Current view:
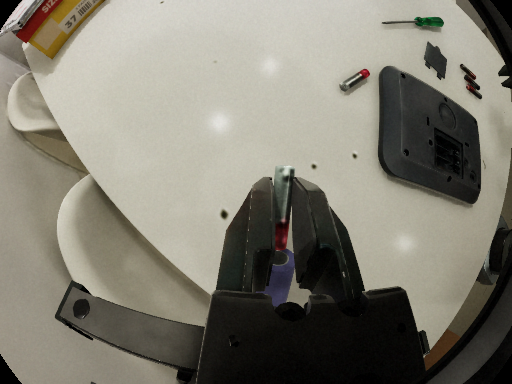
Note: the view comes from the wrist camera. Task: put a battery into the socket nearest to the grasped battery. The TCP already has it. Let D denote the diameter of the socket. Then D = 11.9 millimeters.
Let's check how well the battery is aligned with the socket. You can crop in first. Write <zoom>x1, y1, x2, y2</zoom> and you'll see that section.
<zoom>220, 180, 340, 300</zoom>
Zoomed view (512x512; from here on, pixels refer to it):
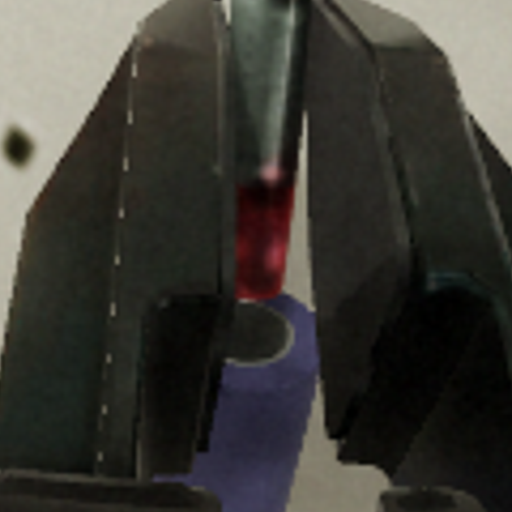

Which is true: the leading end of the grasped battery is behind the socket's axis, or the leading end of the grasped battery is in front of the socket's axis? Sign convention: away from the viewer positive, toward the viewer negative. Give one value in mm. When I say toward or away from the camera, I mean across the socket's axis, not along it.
-0.2

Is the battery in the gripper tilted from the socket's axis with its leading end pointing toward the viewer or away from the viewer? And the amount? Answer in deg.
toward, 17.5°

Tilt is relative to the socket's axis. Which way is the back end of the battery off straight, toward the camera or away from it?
Away from the camera, by 17.5°.
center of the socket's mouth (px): (243, 331)
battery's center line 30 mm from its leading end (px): (267, 60)
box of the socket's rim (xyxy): [197, 303, 288, 361]
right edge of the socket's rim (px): (289, 337)
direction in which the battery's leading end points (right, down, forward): [-0.09, 0.99, 0.08]
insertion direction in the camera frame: [-0.07, 0.92, 0.38]
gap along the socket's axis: 5.6 mm
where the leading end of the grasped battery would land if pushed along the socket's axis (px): (235, 331)
